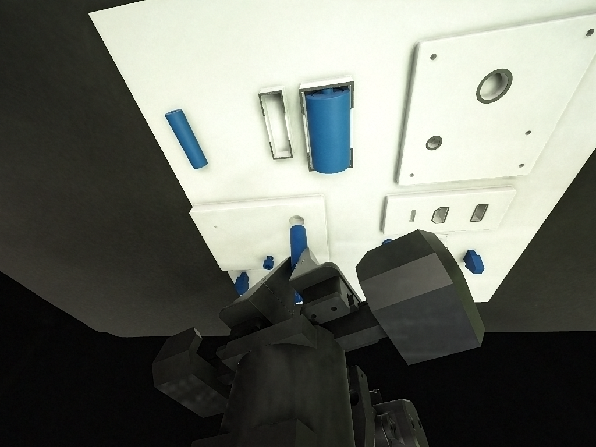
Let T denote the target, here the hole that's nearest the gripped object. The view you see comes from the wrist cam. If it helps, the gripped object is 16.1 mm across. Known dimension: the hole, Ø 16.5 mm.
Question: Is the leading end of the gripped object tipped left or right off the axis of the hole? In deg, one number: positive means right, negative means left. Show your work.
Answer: Leading end at (297, 230)
30 mm back along its center line: (299, 252)
If it were straight, that would be at (295, 252)
The difference has a component of 4.2 px right
At about 1.09 px/mm, that's 4.2 / 1.09 = 3.9 mm
Its tail end leans asin(3.9 / 30) = 7° that way, so its leading end points left
=> -7
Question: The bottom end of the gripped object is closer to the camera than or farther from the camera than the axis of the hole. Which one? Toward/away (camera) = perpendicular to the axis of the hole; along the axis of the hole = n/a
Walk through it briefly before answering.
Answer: Leading end at (297, 230), hole at (296, 221)
Gap along the axis ≈ 20.8 mm
Pushed straight in, it lands at (299, 217)
Its miss has a component of 4.3 px closer to the camera
Scale that way ≈ 0.7 px/mm
Offset = 4.3 / 0.7 = 6.1 mm
=> closer
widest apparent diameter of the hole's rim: 15 px
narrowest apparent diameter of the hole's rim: 11 px
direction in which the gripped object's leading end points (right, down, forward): [-0.06, -0.64, 0.76]
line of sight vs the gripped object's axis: 42 degrees
